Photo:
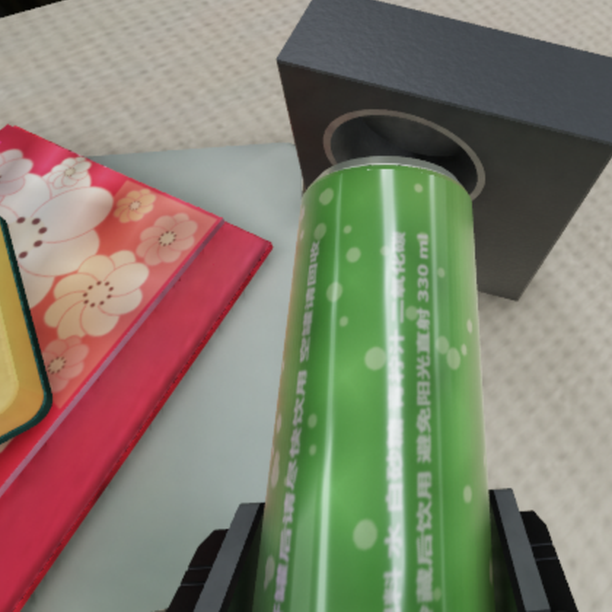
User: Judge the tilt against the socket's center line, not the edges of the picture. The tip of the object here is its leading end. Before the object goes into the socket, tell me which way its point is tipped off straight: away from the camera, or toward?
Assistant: Toward
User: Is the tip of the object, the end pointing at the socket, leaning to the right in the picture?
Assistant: No
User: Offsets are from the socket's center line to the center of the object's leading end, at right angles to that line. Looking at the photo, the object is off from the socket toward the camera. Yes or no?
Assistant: Yes
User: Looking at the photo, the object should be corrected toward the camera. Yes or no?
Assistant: No
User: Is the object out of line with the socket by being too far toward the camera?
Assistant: Yes
